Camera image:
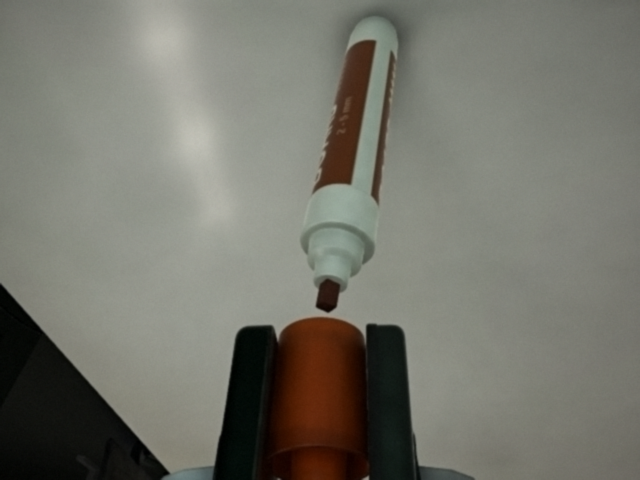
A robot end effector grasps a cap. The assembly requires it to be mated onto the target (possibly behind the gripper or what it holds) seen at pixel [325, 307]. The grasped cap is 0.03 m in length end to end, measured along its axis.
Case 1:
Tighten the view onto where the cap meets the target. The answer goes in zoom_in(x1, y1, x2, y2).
zoom_in(250, 250, 480, 480)
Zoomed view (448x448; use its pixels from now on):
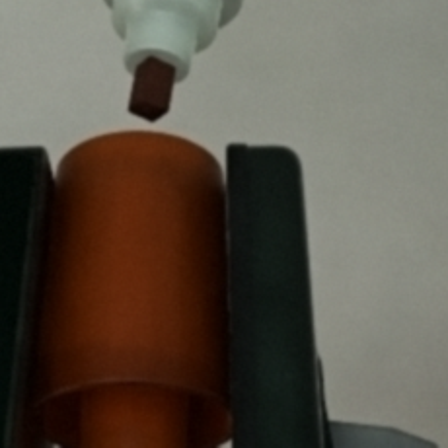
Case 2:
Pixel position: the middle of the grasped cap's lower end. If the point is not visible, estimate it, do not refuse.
(139, 177)
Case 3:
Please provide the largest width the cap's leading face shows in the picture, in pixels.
170 px
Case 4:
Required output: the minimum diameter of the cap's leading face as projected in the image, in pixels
92 px
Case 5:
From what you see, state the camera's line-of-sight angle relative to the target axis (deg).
58°
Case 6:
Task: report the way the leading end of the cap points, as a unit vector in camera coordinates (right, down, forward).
[0.02, -0.73, 0.68]
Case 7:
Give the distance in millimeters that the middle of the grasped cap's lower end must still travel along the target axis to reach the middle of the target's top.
7.0 mm
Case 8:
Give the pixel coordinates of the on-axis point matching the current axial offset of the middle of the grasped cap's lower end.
(137, 168)
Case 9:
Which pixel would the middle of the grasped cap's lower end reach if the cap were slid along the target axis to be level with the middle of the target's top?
(149, 121)
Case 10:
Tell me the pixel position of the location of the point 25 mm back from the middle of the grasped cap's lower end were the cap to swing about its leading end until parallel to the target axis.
(96, 417)
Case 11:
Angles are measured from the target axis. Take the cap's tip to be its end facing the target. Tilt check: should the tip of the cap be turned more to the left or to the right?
right
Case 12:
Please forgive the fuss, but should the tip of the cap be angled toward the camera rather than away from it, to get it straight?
Yes
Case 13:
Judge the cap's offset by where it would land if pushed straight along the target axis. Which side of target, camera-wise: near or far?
Far.
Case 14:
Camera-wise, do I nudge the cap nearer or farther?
nearer
